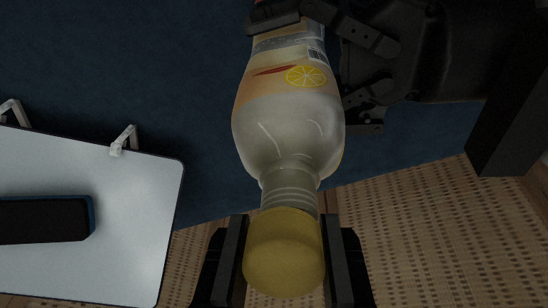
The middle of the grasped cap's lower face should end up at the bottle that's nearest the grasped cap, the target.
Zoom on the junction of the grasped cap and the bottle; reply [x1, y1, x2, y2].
[250, 168, 390, 308]
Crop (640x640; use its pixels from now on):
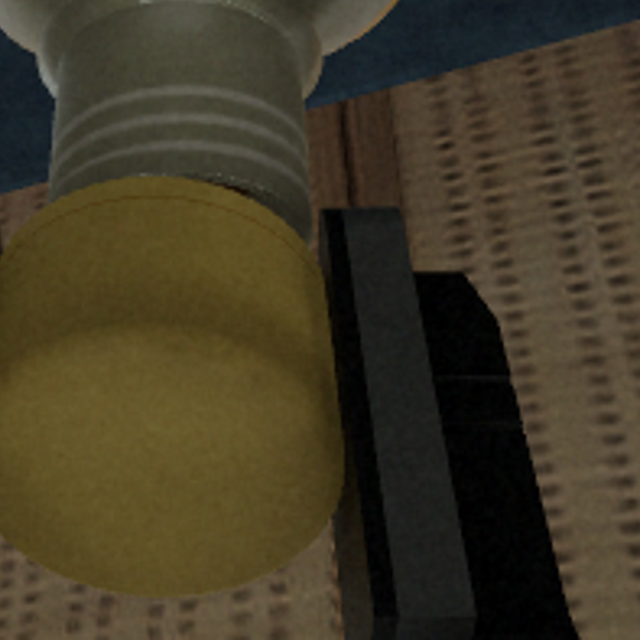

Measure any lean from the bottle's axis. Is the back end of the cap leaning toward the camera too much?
Yes

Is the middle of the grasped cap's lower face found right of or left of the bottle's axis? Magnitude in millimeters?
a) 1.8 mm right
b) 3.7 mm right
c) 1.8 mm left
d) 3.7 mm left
c

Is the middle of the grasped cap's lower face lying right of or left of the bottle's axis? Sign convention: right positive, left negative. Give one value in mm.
-1.8

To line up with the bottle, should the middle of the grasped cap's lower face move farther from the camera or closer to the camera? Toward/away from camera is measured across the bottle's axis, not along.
farther

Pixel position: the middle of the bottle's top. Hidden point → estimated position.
(179, 242)

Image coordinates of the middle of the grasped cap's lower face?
(158, 308)

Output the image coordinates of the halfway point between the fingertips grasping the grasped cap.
(157, 328)

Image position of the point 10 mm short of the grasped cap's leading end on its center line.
(155, 394)

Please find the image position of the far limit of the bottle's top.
(177, 305)

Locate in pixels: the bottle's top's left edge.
(44, 238)

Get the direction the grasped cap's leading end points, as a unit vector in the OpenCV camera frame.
[0.06, -0.47, 0.88]

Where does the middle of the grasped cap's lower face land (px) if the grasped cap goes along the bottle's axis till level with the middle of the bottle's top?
(160, 231)
